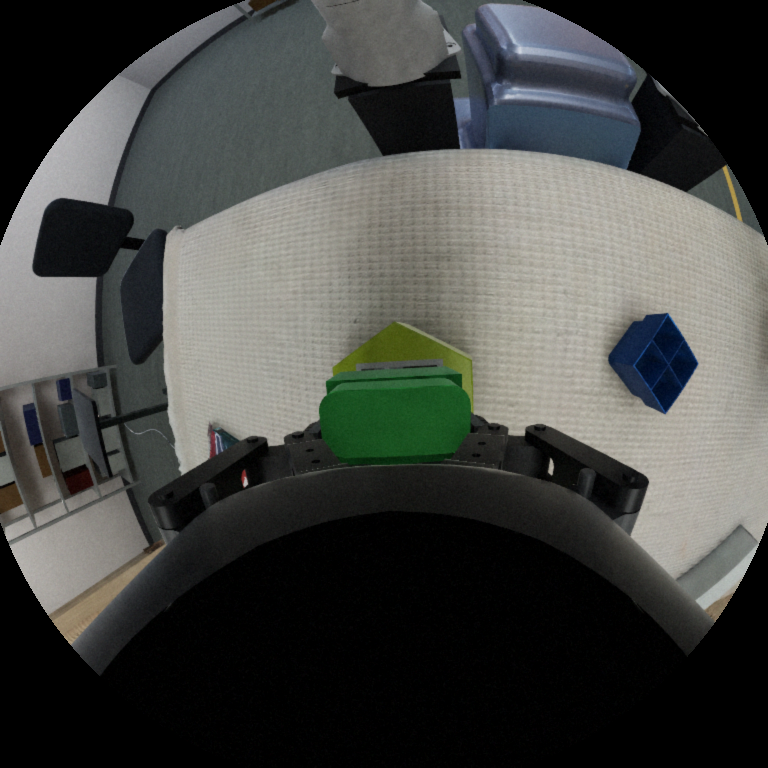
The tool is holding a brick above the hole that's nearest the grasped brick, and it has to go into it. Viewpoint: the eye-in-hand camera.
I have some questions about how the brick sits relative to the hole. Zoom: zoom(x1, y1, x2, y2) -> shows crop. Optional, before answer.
zoom(300, 250, 560, 510)
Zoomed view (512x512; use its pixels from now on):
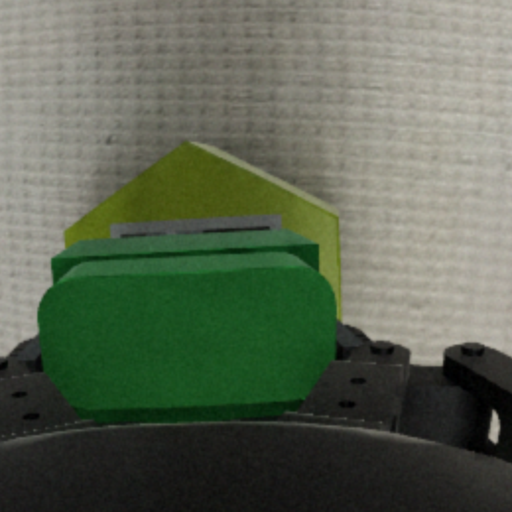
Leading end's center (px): (188, 336)
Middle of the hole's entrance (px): (198, 305)
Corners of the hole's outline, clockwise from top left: (120, 234), (269, 226), (276, 377), (134, 375)
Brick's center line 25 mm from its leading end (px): (189, 363)
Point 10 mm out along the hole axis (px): (192, 311)
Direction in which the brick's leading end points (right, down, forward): [0.03, -0.16, 0.99]
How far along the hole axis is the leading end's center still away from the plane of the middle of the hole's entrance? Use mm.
Hard to tell at this size: probably 61 to 85 mm. A closer look would settle it.
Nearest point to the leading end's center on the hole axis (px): (146, 356)
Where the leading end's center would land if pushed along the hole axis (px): (229, 289)
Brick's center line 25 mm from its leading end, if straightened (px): (164, 363)
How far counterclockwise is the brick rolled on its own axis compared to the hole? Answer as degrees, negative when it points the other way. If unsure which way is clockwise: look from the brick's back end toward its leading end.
-1
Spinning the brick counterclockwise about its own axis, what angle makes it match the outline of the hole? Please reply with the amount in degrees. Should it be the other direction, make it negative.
1
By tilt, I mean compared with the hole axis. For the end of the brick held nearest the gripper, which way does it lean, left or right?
right
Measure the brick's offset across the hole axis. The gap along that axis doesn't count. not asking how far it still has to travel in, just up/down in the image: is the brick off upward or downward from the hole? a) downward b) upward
b
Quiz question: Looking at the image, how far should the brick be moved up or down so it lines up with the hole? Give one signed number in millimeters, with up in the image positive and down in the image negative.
-8 mm
